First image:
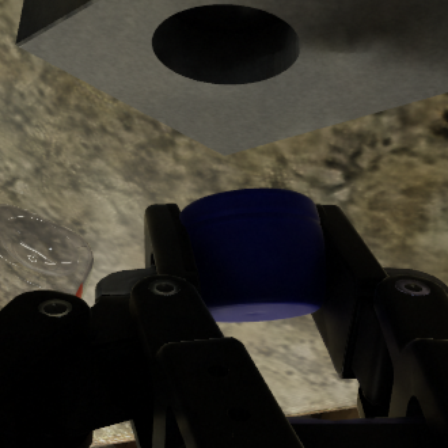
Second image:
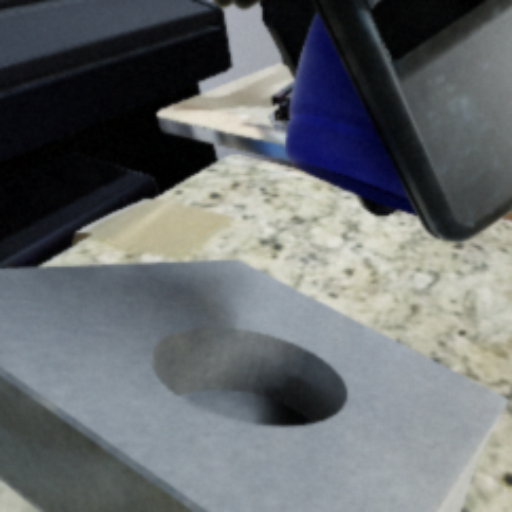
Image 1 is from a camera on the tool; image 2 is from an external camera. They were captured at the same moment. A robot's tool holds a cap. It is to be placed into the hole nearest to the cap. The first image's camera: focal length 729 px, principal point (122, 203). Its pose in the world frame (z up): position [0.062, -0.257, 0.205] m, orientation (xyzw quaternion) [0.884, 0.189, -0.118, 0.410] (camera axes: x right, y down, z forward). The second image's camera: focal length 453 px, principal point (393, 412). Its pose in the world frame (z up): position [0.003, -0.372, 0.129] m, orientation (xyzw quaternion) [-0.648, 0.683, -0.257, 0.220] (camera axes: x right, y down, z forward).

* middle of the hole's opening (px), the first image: (225, 48)
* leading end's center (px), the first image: (245, 207)
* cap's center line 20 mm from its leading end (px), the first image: (254, 297)
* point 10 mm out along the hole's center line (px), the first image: (221, 88)
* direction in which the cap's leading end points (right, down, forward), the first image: [-0.04, -0.95, 0.30]
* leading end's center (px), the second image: (373, 195)
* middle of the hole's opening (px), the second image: (256, 370)
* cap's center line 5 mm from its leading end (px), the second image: (382, 162)
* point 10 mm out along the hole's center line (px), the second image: (269, 316)
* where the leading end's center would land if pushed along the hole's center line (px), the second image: (323, 361)
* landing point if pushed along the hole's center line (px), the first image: (253, 81)
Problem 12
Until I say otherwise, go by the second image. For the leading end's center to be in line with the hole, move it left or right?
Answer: left
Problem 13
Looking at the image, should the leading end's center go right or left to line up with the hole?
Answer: left
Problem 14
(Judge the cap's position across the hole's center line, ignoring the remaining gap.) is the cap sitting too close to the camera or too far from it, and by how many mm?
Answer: too far from the camera, 10.9 mm
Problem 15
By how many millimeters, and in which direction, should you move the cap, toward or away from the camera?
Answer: 10.9 mm toward the camera
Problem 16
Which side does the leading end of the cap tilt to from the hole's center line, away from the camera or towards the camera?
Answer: towards
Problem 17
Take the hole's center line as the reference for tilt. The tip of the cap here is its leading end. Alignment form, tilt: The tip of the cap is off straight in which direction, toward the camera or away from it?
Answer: The tip is off straight by 9° toward the camera.
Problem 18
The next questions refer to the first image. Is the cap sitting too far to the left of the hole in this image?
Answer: No
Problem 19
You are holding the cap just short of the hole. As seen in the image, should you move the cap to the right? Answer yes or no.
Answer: No
